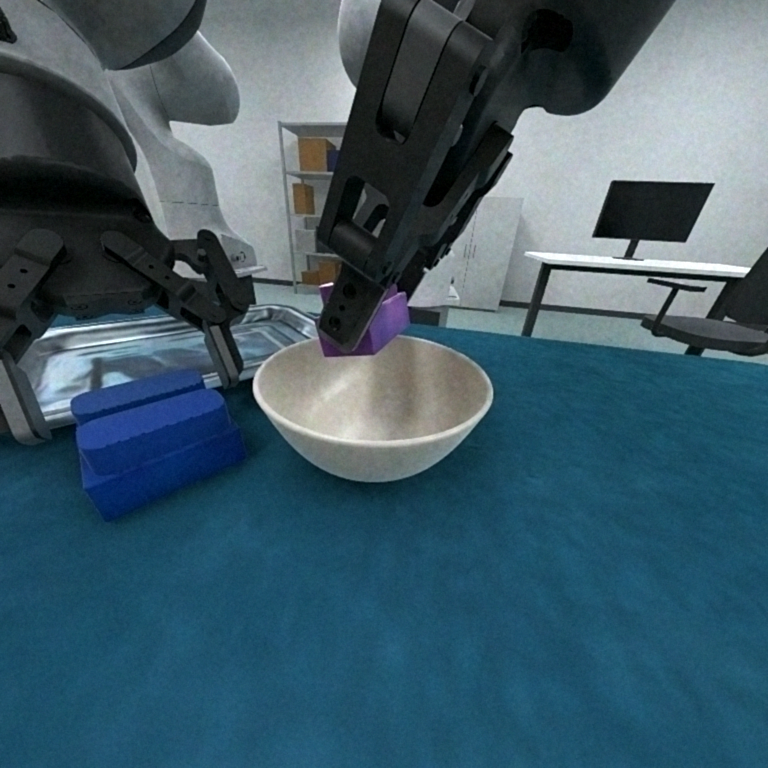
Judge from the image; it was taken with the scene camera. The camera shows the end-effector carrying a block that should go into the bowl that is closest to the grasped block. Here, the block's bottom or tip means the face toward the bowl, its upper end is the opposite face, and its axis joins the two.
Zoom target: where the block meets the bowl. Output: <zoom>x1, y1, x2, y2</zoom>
<zoom>170, 190, 570, 590</zoom>
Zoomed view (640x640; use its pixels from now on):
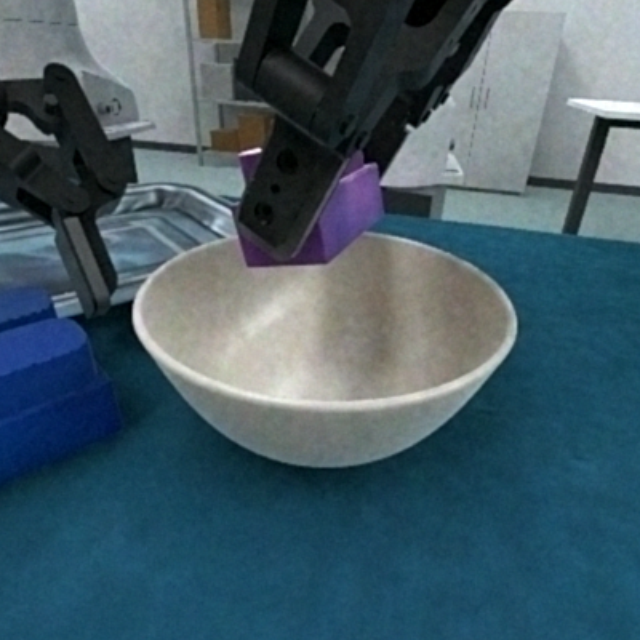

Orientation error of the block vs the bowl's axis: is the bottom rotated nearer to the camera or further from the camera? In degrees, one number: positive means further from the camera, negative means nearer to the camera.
-6

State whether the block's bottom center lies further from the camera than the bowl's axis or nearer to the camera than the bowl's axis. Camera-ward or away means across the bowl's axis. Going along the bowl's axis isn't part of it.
Further

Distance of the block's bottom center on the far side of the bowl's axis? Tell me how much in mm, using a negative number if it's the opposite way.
+28

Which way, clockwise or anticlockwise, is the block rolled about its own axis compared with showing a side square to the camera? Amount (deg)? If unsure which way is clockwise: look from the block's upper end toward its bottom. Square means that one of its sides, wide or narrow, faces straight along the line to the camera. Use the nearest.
Clockwise, 27°

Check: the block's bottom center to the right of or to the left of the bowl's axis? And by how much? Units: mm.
Left, 2 mm

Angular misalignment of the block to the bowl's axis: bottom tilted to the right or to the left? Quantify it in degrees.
Right, 13°
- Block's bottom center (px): x=323, y=239
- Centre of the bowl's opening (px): x=328, y=286
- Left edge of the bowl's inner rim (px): x=151, y=280
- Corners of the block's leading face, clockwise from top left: x=245, y=269, x=320, y=221, x=385, y=215, x=328, y=265
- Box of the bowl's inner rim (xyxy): [141, 229, 509, 399]
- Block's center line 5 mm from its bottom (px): x=321, y=226
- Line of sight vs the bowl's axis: 64°
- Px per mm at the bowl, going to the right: 3.0
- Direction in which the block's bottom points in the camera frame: [0.17, 0.91, 0.39]
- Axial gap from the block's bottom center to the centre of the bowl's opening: 6 mm
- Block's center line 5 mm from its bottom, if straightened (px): x=324, y=226
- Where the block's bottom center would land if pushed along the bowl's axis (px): x=323, y=254
